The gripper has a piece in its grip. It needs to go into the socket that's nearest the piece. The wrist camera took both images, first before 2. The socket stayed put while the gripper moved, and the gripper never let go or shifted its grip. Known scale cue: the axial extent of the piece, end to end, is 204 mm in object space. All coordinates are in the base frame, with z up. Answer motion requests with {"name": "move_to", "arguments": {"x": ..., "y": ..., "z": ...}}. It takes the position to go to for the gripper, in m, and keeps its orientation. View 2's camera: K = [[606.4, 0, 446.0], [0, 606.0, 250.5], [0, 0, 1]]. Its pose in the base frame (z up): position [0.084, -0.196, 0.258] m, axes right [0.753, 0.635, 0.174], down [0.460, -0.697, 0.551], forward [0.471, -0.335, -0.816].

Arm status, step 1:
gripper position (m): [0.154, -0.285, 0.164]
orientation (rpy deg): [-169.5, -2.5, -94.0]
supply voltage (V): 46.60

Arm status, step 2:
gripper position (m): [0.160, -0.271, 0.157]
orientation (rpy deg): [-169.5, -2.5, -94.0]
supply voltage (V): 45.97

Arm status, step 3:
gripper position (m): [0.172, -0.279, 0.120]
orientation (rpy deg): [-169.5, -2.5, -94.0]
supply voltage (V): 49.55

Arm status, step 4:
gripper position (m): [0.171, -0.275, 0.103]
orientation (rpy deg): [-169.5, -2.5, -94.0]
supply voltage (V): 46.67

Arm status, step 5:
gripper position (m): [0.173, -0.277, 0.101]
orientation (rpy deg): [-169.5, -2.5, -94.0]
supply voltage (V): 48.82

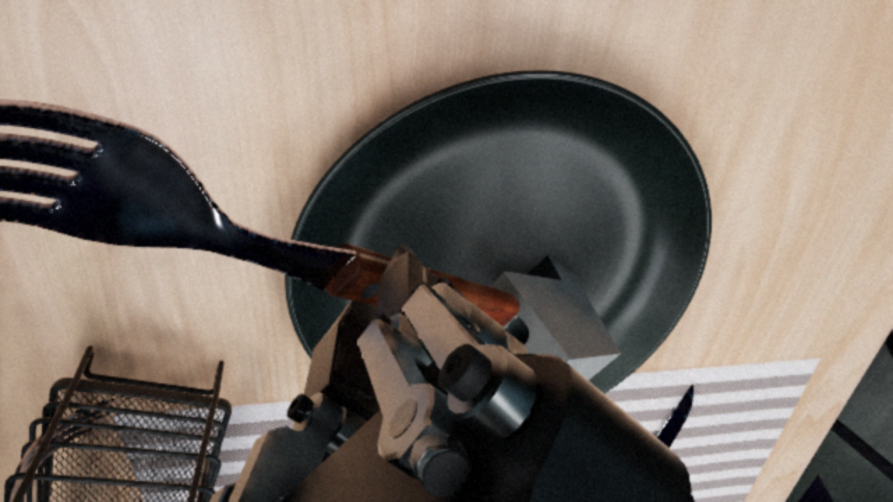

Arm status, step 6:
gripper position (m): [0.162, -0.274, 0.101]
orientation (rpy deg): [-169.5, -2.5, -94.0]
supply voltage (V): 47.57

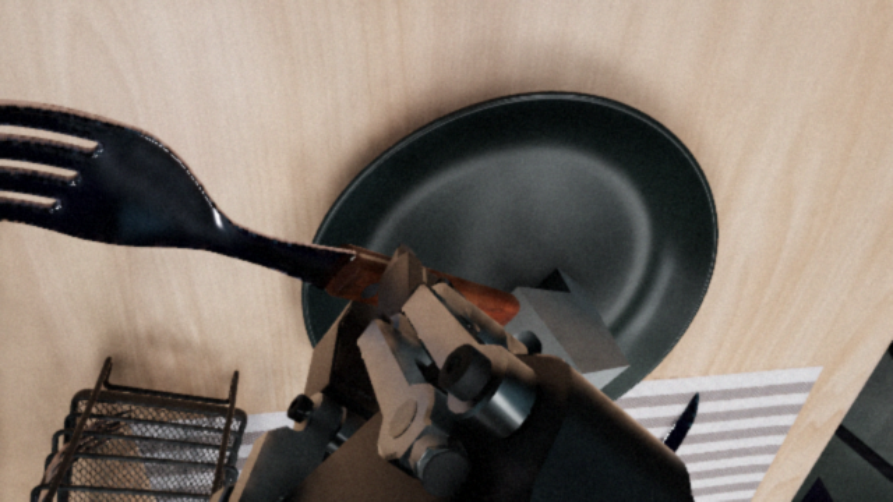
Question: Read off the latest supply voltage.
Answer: 47.57 V
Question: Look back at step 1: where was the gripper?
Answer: [0.154, -0.285, 0.164]
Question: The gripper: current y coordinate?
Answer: -0.274
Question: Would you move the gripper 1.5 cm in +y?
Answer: {"name": "move_to", "arguments": {"x": 0.162, "y": -0.259, "z": 0.101}}
